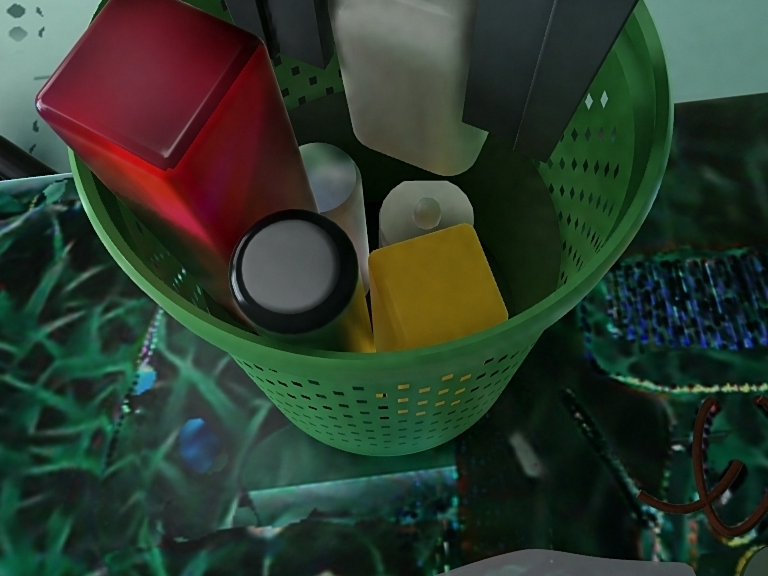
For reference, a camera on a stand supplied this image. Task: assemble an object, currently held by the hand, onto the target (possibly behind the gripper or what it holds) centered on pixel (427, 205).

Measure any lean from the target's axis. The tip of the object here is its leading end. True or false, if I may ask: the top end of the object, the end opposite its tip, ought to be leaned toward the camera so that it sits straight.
False
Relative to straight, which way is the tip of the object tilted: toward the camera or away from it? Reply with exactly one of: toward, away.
away
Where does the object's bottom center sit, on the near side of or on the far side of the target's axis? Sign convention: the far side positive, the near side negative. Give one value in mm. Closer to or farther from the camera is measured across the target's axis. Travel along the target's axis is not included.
-1.3
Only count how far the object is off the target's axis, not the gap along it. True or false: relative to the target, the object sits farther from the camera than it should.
False
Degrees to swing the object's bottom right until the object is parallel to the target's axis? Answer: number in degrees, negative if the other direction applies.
-2
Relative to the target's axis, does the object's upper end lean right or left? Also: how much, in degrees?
2 deg left
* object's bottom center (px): (427, 110)
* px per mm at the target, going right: 4.7
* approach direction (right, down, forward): [0.02, 0.35, 0.94]
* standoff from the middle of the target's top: 36.5 mm
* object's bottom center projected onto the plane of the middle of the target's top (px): (421, 210)
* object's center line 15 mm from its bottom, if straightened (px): (431, 49)
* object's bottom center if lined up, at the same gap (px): (435, 103)
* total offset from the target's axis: 1.8 mm
